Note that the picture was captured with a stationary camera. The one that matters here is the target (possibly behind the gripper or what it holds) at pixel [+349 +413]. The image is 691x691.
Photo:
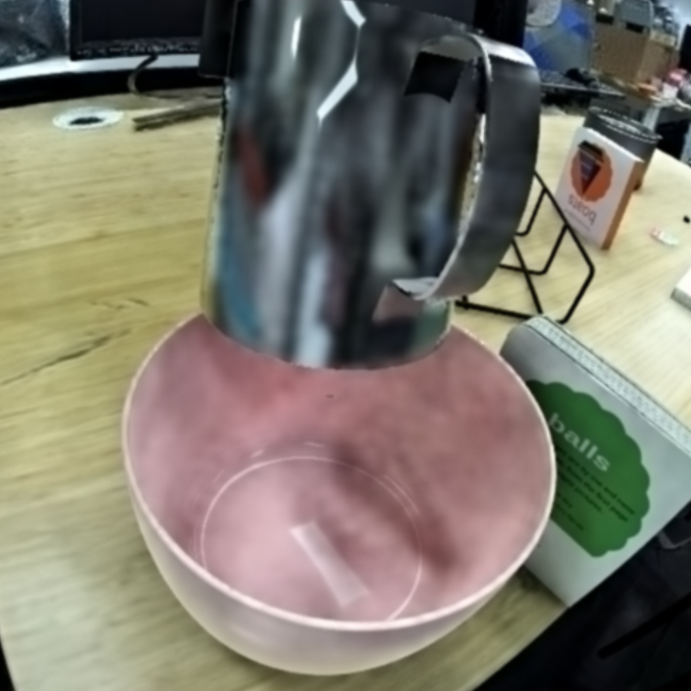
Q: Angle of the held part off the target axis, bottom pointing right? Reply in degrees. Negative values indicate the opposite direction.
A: +2
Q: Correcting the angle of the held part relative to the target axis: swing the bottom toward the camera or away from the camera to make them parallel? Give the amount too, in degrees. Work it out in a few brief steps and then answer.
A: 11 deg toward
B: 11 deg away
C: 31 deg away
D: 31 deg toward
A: If it were straight, the held part would be seen about 54° from end-on
It's seen about 65° from end-on
Its back end leans 65 - 54 = 11° away from the camera, so its bottom points toward the camera
So: B
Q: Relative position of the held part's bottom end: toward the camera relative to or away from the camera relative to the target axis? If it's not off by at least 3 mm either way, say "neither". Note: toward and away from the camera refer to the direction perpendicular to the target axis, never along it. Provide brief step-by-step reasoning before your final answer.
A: Bottom at (325, 301), target at (349, 413)
Gap along the axis ≈ 14.8 mm
Pushed straight in, it lands at (319, 338)
Its miss has a component of 67.3 px away from the camera
Scale that way ≈ 2.28 px/mm
Offset = 67.3 / 2.28 = 29.5 mm
So: Away
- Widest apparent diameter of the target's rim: 427 px
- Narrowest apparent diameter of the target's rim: 326 px
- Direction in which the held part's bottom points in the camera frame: [-0.13, 0.92, 0.38]
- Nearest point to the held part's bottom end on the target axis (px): (358, 376)
